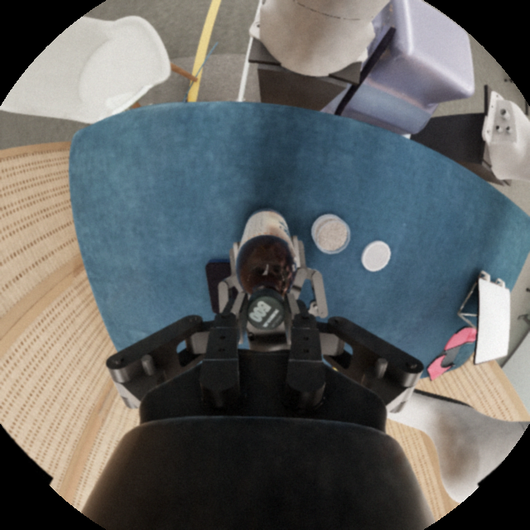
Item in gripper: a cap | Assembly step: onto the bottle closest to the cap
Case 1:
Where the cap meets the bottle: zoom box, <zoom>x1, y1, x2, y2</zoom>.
<zoom>210, 250, 310, 350</zoom>
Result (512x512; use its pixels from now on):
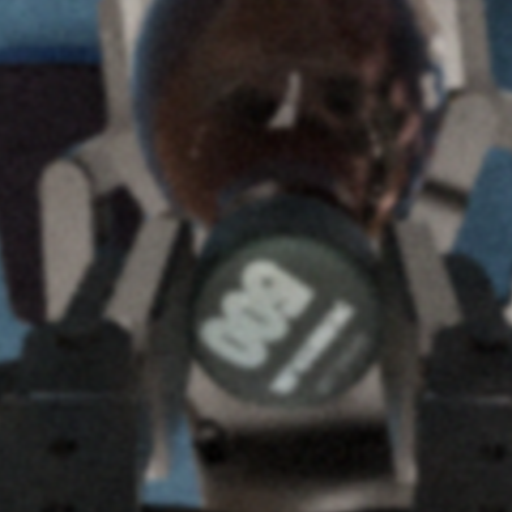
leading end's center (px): (286, 281)
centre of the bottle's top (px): (286, 243)
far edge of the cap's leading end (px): (285, 362)
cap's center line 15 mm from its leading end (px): (285, 325)
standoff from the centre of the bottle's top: 11 mm
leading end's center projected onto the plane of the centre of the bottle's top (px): (287, 240)

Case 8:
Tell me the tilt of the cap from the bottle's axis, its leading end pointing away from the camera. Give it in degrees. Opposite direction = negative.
+14

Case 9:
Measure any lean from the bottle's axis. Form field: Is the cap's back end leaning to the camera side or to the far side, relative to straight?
The back end leans 14° to the camera side.
